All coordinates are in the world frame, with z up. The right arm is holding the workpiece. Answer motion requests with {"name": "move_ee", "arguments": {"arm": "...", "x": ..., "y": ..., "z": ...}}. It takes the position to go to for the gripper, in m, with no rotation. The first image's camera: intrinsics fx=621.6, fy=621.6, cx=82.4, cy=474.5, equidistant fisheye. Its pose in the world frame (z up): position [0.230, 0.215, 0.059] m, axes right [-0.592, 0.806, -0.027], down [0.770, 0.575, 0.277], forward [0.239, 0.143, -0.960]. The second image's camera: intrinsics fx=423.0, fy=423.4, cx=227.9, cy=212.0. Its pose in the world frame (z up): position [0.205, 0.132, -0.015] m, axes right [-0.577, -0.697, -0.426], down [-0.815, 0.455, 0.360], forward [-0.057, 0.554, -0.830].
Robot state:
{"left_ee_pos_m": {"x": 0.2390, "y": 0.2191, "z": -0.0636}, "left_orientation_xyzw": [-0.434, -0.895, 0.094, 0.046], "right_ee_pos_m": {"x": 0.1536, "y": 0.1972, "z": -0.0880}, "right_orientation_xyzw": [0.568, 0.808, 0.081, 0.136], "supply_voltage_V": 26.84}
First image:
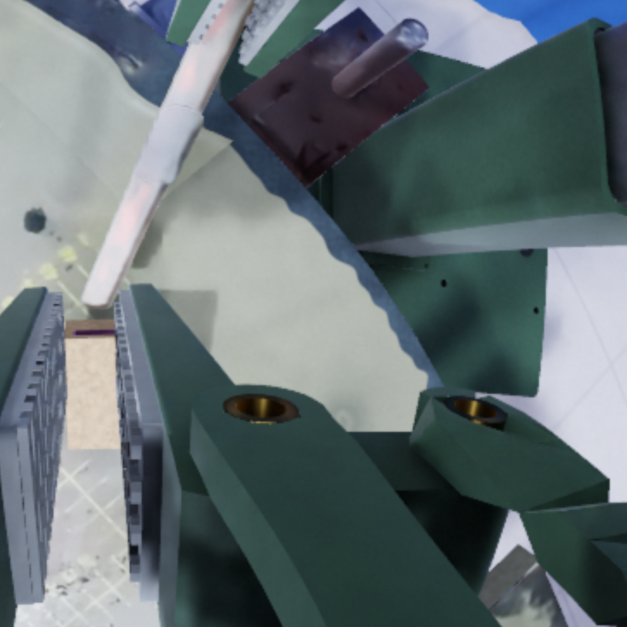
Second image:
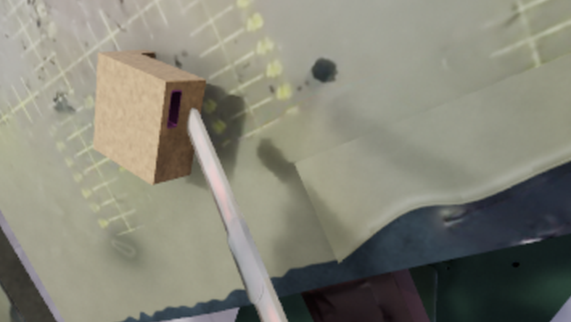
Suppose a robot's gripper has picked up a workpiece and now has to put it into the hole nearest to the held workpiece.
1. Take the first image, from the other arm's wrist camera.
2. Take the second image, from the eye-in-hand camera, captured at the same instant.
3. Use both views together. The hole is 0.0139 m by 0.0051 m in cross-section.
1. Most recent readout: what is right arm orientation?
[0.568, 0.808, 0.081, 0.136]

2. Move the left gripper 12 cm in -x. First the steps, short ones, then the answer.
Now at {"x": 0.2390, "y": 0.2191, "z": -0.0636}
Move by {"x": -0.1200, "y": 0.0000, "z": 0.0000}
x: 0.2390 - 0.1200 = 0.1190
y: 0.2191 + 0.0000 = 0.2191
z: -0.0636 + 0.0000 = -0.0636
=> {"name": "move_ee", "arguments": {"arm": "left", "x": 0.1190, "y": 0.2191, "z": -0.0636}}
